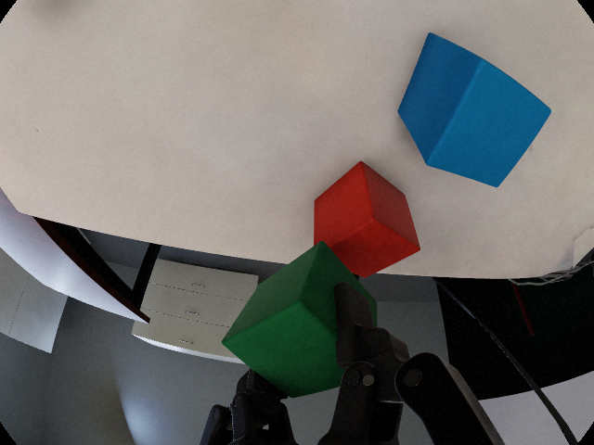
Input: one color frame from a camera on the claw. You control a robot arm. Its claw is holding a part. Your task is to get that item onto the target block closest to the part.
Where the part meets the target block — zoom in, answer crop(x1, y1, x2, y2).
crop(130, 120, 430, 420)
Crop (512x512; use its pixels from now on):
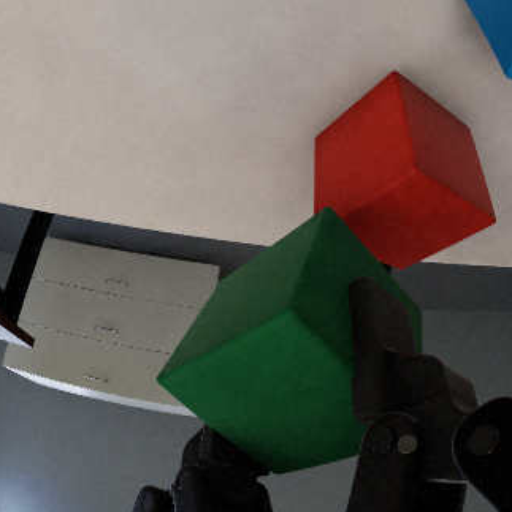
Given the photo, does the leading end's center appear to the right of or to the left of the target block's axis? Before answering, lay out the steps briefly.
Leading end at [319, 296], target block at [407, 230]
Gap along the axis ≈ 24.7 mm
Pushed straight on, it lands at [319, 233]
Its miss has a component of 88.2 px left
Scale that way ≈ 2.77 px/mm
Offset = 88.2 / 2.77 = 31.8 mm
=> Left
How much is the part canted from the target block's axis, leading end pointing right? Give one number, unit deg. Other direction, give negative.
6
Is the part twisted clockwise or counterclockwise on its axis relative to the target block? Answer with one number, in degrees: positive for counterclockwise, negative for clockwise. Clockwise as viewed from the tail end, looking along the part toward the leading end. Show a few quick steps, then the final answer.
Across its leading end, its midline runs from [269, 245] to [363, 341]
Matched to the target block, that would run from [263, 250] to [369, 338]
So it's rolled about 7° clockwise
=> -7
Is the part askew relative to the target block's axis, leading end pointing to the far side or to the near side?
Far side
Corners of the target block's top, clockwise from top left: [311, 236], [415, 170], [498, 223], [401, 271]
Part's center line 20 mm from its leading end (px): [306, 336]
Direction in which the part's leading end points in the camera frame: [0.24, -0.35, 0.90]
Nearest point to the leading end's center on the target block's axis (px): [414, 294]
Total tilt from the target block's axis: 32 degrees
